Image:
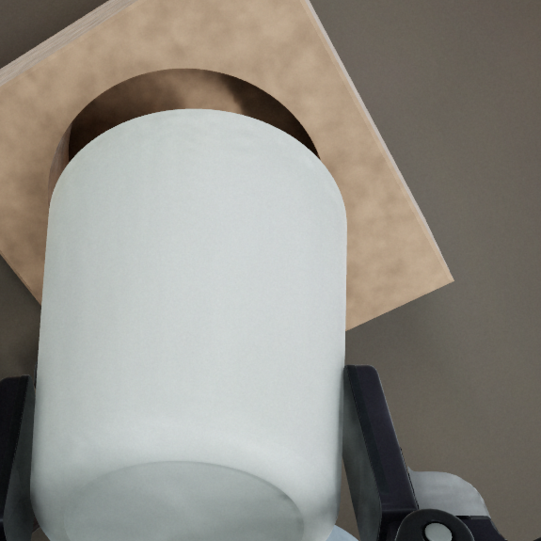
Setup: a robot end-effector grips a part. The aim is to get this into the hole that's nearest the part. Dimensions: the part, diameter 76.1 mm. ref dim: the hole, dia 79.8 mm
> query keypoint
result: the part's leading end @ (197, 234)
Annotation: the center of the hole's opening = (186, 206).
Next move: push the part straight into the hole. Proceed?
No. Swing the part's back end 14° toward the viewer, pivoting on its leading end. Move the part 0.4 cm to the left and 0.4 cm away from the viewer. Then push it straight in.
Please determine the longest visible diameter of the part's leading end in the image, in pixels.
297 px
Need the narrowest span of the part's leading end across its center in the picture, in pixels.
226 px
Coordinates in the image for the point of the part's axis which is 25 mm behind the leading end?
(194, 304)
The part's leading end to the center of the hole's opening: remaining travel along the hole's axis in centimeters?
2.5 cm
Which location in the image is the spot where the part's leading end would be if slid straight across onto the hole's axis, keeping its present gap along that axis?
(181, 245)
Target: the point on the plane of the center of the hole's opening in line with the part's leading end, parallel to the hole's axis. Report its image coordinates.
(200, 195)
